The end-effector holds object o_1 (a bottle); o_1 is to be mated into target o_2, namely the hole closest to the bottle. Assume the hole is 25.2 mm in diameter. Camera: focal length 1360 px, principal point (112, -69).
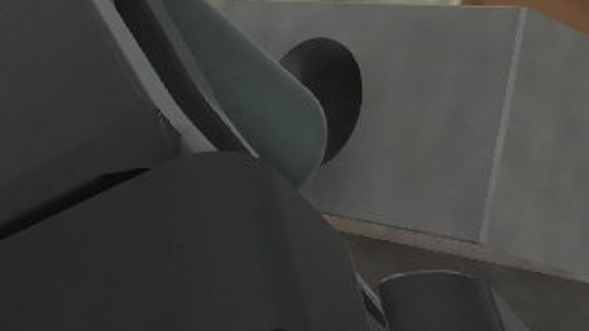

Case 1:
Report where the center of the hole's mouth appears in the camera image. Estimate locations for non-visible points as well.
(309, 103)
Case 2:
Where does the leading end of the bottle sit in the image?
(268, 144)
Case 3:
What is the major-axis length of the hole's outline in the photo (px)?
136 px
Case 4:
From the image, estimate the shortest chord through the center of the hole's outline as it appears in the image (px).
98 px
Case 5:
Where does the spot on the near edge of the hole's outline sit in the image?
(358, 119)
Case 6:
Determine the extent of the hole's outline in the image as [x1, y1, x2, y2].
[260, 37, 361, 170]
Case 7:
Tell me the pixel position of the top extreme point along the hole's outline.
(330, 38)
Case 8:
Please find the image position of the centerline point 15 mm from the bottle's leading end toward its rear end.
(230, 114)
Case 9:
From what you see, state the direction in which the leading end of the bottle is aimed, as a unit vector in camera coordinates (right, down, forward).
[0.52, 0.45, 0.73]
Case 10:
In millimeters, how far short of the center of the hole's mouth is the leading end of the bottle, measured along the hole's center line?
13.3 mm
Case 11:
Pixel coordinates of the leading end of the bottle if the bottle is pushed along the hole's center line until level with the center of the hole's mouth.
(319, 160)
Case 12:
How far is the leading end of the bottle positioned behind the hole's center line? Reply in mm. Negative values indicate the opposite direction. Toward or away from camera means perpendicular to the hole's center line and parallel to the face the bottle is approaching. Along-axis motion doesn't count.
-6.7
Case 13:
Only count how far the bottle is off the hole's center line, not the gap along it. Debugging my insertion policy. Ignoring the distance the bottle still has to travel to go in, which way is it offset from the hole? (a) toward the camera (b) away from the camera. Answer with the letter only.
a
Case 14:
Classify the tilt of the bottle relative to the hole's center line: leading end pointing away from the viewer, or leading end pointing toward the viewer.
Away
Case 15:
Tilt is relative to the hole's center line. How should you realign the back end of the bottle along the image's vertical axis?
Tilt it down
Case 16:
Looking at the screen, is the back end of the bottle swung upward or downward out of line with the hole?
upward
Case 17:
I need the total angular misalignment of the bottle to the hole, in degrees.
18 deg
